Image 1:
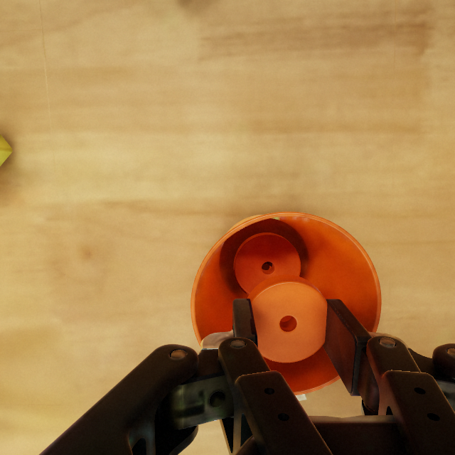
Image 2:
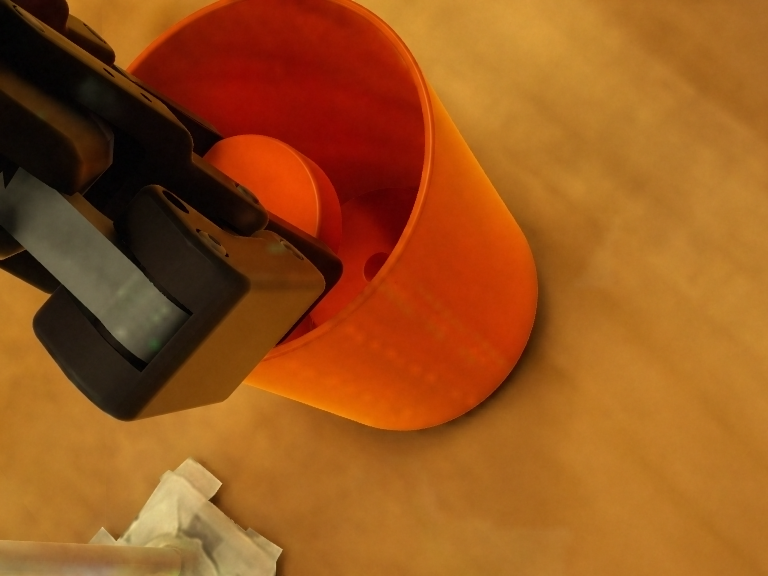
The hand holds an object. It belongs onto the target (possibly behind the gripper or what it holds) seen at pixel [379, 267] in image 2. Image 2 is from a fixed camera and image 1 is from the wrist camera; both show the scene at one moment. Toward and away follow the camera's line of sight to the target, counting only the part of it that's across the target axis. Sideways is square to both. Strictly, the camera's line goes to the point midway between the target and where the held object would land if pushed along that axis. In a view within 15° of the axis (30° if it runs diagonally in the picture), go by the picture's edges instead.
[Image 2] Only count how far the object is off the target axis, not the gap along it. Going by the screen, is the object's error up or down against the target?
The error is down on the screen.
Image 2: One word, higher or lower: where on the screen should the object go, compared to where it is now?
higher
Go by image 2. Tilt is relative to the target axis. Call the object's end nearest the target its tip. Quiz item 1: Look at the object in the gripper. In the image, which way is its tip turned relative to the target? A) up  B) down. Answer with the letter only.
A
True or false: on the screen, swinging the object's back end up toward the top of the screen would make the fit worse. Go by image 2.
False
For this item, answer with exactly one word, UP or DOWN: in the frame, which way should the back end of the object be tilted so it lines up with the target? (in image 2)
UP
